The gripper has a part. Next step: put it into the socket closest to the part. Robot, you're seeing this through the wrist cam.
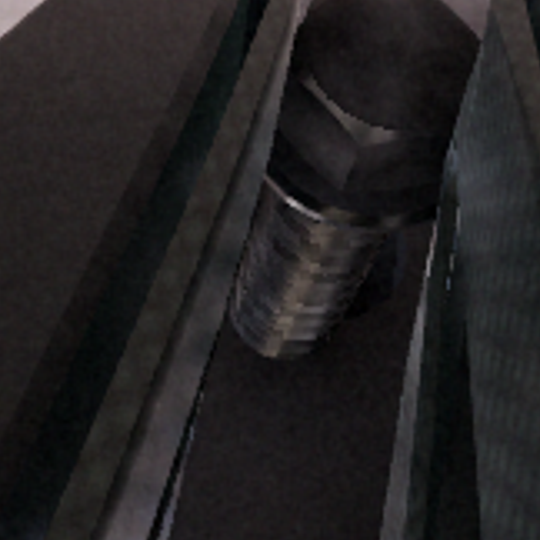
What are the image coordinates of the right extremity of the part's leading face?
(340, 313)

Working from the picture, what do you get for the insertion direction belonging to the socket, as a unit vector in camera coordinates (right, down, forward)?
[0.02, 0.66, 0.75]

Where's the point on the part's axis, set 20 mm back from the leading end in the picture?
(339, 180)

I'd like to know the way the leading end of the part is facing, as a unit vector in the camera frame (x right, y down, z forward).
[-0.15, 0.50, 0.85]

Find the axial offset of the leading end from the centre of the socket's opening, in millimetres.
2

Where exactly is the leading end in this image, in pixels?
(284, 308)

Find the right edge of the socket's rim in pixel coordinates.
(408, 251)

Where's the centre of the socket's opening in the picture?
(319, 250)

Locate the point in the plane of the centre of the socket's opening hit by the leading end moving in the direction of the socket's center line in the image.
(284, 321)

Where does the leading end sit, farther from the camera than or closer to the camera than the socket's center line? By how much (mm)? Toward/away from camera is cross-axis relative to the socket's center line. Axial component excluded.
7 mm closer

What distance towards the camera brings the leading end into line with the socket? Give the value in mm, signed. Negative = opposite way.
-7

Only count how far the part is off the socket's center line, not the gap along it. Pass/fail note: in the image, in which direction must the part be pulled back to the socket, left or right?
Right

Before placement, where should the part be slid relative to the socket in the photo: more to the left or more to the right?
It should be slid more to the right.

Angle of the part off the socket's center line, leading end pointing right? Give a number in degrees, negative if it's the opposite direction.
-10.2

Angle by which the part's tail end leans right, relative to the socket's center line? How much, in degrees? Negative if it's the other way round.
10.2

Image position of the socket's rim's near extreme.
(319, 323)

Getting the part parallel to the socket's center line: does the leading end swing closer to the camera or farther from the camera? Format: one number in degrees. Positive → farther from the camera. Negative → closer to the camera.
-10.7

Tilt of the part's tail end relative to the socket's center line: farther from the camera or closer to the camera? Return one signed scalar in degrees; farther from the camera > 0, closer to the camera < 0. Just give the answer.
-10.7

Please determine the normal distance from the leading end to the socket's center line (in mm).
7
